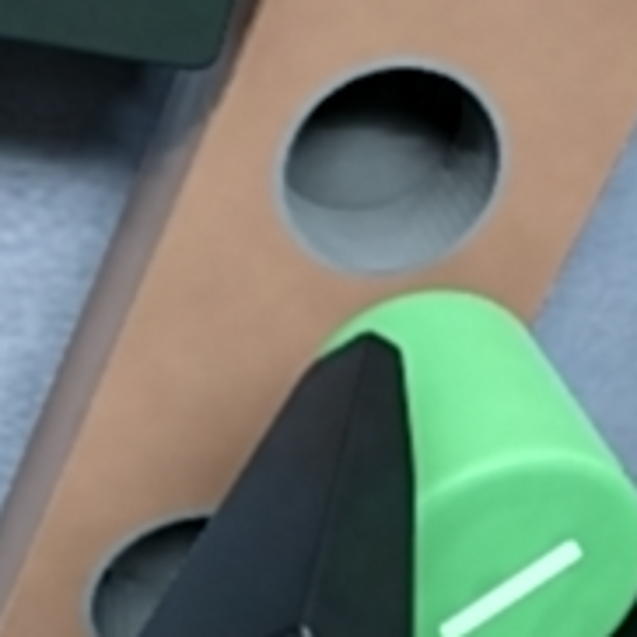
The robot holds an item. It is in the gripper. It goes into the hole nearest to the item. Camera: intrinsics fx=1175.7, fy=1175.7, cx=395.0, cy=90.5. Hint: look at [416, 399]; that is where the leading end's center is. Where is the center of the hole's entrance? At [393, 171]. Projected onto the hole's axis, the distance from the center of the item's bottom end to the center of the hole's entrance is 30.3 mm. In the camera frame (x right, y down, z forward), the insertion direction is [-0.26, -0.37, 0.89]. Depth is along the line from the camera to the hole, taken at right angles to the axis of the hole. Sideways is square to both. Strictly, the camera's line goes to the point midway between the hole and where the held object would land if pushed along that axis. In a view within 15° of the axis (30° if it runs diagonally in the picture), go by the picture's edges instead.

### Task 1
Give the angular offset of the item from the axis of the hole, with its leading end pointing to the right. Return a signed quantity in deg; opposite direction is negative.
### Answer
-1
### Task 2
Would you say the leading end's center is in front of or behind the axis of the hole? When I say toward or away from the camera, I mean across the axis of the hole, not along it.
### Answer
Behind
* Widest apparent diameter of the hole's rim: 224 px
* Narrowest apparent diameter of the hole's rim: 194 px
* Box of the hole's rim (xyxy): [283, 66, 499, 269]
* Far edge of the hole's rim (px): [435, 255]
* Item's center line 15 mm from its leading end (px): [461, 490]
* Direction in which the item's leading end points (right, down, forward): [-0.28, -0.36, 0.89]
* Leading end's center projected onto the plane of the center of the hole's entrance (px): [354, 262]
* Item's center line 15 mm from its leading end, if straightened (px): [457, 491]
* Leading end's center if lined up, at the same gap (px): [466, 293]
